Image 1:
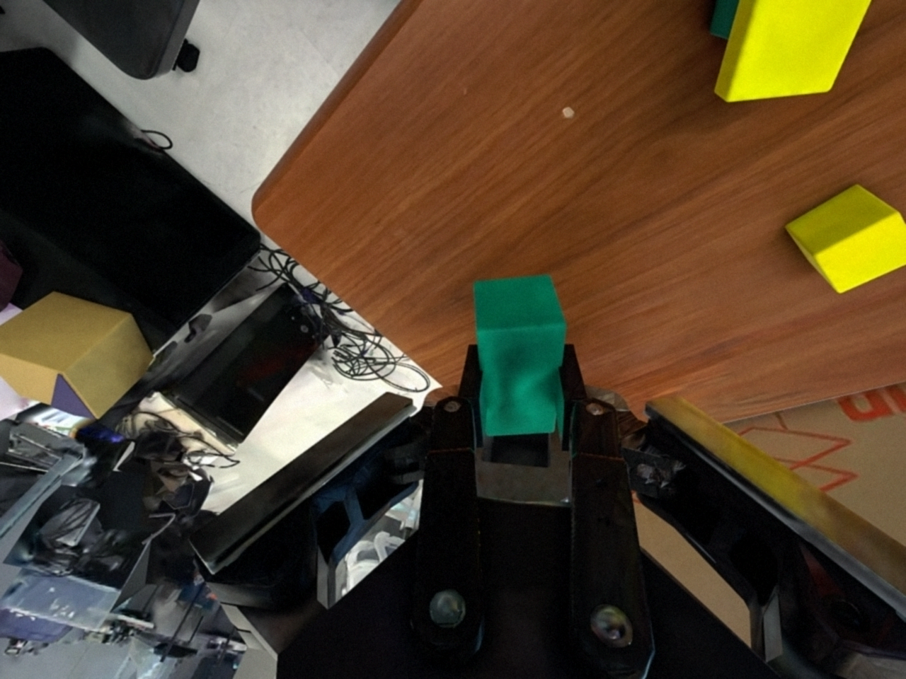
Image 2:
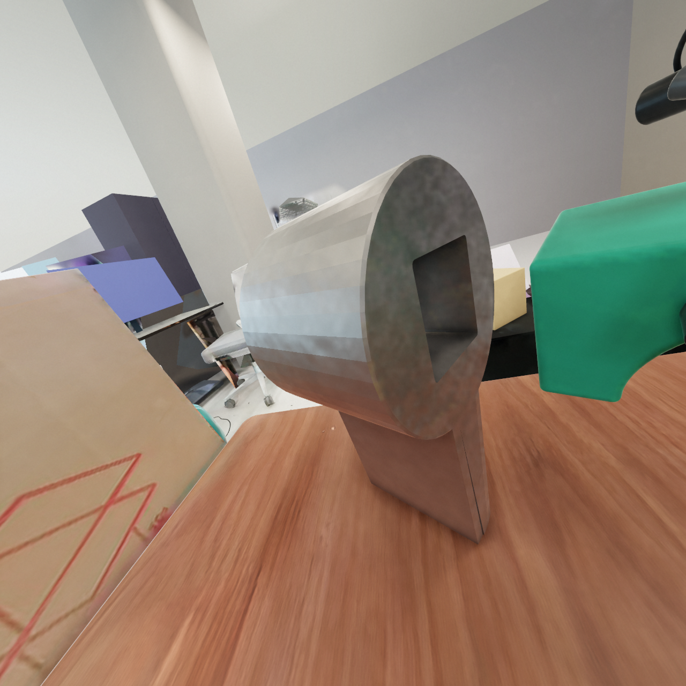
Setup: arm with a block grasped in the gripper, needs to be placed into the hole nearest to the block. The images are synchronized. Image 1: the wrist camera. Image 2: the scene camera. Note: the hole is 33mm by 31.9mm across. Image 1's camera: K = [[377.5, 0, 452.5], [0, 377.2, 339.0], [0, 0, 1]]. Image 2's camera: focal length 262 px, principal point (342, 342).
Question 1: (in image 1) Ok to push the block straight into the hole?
No. Twist the block 9.8 degrees clockwise, as seen from its tail end. Then push it straight in.

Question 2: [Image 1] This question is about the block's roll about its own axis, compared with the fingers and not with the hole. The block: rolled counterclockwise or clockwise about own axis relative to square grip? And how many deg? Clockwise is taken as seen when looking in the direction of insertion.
6.3 degrees counterclockwise
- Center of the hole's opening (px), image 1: (517, 433)
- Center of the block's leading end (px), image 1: (516, 407)
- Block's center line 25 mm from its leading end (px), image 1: (516, 369)
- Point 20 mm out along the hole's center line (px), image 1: (516, 409)
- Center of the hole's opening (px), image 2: (451, 305)
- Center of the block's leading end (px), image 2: (548, 299)
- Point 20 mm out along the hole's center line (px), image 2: (538, 300)
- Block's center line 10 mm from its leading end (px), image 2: (613, 297)
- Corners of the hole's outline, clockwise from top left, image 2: (411, 261), (465, 233), (478, 334), (435, 384)
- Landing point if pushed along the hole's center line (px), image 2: (451, 304)
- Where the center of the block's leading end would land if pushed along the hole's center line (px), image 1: (517, 434)

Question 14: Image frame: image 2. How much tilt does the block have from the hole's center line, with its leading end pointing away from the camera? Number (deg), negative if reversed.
0.8
